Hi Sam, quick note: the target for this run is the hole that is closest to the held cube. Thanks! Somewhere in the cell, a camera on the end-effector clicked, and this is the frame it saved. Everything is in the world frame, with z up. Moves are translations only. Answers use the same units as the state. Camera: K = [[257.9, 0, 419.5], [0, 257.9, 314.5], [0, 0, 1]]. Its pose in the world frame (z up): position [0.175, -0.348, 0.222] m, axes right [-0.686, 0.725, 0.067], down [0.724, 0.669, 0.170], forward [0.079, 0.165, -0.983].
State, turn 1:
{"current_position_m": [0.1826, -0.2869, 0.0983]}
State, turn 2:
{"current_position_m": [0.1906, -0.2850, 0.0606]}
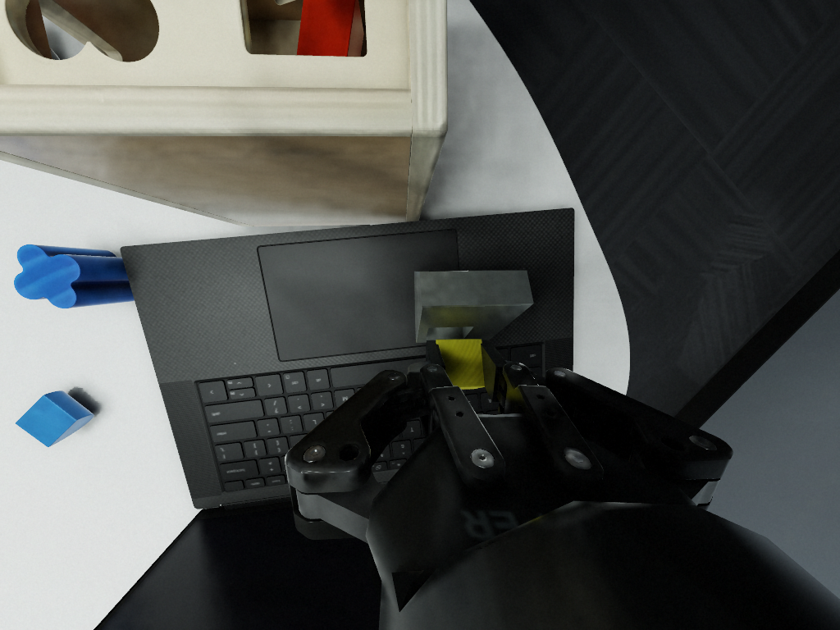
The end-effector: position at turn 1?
[0.1826, -0.2869, 0.0983]
